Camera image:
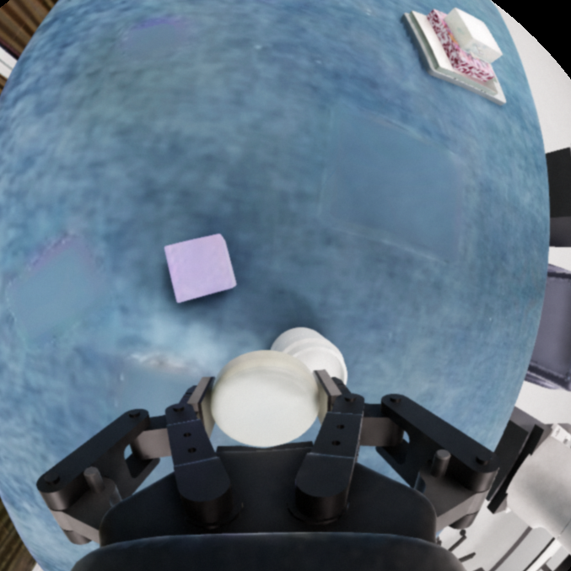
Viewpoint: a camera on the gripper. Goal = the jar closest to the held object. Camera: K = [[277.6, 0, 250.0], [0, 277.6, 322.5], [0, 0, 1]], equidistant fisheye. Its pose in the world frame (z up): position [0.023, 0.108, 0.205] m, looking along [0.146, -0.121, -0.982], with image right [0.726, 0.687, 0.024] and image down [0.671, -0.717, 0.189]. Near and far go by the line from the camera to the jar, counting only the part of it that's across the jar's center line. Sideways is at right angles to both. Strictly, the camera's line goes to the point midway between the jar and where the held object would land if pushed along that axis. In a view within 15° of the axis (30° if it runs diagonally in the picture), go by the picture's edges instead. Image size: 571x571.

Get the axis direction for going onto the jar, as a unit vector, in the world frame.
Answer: [0.00, 0.00, -1.00]

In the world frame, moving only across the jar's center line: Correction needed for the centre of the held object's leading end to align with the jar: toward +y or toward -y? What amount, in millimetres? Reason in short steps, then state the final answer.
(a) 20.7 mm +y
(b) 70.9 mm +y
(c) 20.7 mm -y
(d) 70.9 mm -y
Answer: Move to the right ≈ 29.1 mm, along [0.41, 0.91, 0.00]
Move further from the camera ≈ 14.2 mm, along [0.91, -0.41, 0.00]
y: 29.1 × 0.91 + 14.2 × -0.41 = 20.7 mm
Answer: a

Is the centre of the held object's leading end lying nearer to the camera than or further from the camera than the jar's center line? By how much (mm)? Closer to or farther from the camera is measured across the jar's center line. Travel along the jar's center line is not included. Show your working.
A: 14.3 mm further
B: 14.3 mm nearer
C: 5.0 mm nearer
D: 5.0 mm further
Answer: Leading end at (264, 395), jar at (314, 380)
Gap along the axis ≈ 23.2 mm
Pushed straight on, it lands at (262, 379)
Its miss has a component of 21.1 px nearer to the camera
Scale that way ≈ 1.48 px/mm
Offset = 21.1 / 1.48 = 14.3 mm
Answer: B

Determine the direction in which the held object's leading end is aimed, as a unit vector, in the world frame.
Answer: [-0.10, 0.17, -0.98]

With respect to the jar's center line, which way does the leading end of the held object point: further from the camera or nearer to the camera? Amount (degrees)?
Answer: Nearer, 10°

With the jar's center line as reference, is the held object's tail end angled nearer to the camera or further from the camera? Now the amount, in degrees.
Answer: Further, 10°

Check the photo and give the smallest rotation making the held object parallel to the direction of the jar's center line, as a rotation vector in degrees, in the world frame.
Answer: [-10, -6, 0]

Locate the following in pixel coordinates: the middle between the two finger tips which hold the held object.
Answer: (264, 392)

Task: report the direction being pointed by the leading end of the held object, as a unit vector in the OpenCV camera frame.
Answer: [0.02, -0.38, 0.93]

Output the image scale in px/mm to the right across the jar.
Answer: 1.6

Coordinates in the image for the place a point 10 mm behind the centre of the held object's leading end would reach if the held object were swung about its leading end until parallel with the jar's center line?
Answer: (266, 404)

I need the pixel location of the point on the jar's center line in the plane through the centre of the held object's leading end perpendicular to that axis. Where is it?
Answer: (324, 397)
